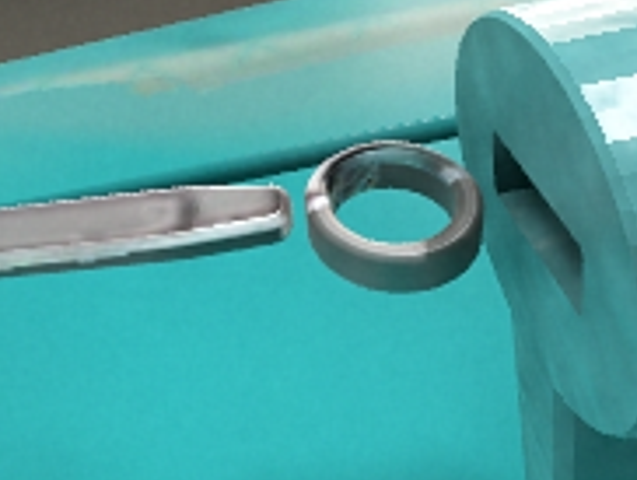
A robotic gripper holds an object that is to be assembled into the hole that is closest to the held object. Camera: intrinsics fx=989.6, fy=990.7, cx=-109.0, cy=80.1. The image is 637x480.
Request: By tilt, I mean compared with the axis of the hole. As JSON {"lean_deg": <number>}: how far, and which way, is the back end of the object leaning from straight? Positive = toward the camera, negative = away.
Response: {"lean_deg": -2}
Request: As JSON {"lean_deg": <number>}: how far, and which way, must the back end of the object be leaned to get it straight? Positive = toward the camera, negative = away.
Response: {"lean_deg": 2}
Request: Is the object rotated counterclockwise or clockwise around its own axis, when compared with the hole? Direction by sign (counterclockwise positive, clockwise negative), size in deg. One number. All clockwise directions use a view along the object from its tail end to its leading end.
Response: -11
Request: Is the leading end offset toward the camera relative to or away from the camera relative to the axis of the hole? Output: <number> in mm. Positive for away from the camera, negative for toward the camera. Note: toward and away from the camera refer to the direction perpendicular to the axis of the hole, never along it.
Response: +6.9
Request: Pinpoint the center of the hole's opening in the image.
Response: (534, 217)
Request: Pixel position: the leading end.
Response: (479, 206)
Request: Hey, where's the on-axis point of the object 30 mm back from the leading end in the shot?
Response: (83, 245)
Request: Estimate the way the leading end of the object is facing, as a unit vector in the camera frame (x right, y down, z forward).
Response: [0.94, -0.15, -0.31]
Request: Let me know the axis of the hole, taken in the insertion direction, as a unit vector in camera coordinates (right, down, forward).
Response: [0.94, -0.22, -0.25]
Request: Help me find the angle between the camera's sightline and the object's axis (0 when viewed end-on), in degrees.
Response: 78°
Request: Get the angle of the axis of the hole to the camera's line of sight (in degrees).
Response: 74°
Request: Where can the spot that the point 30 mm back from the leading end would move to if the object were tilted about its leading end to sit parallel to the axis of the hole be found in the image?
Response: (86, 275)
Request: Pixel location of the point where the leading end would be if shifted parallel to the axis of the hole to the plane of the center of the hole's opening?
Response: (498, 203)
